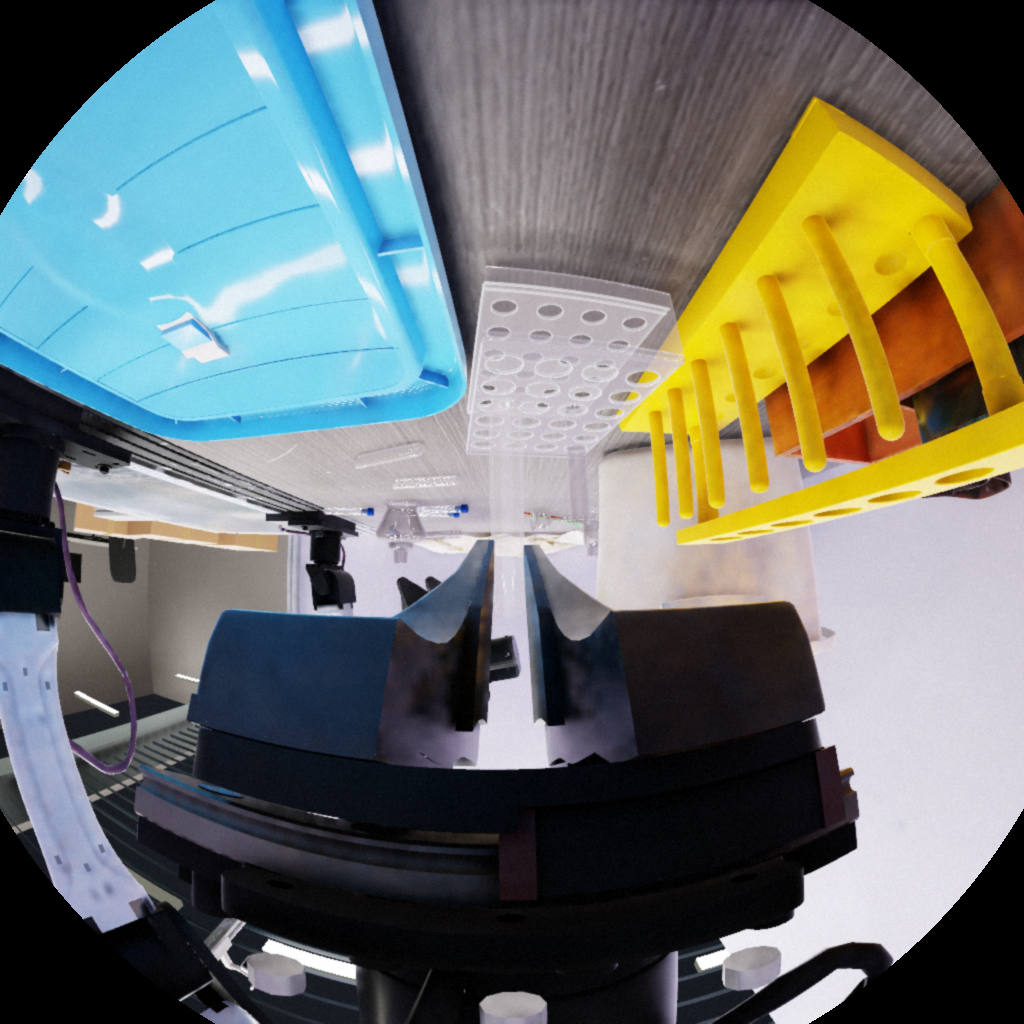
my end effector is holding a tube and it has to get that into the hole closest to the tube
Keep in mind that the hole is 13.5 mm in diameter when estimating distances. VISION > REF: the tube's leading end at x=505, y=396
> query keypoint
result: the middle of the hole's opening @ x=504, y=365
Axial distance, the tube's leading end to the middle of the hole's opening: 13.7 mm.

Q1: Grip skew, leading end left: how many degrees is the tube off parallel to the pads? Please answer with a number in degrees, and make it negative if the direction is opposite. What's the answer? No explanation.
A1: 0
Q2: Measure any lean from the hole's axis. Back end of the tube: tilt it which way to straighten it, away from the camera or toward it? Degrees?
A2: Toward the camera, 15°
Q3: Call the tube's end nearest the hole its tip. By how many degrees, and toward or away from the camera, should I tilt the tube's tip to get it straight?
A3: 15 degrees, away from the camera.
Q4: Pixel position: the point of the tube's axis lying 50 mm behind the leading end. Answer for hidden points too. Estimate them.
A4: x=507, y=537
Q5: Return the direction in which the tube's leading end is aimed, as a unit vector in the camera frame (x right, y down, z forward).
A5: [-0.02, -0.99, -0.10]
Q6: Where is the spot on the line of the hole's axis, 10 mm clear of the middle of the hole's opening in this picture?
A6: x=504, y=389
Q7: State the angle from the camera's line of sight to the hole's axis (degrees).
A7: 60°
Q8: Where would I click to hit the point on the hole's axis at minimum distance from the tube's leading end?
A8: x=504, y=398
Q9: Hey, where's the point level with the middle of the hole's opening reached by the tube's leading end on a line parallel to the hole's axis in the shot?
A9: x=504, y=363
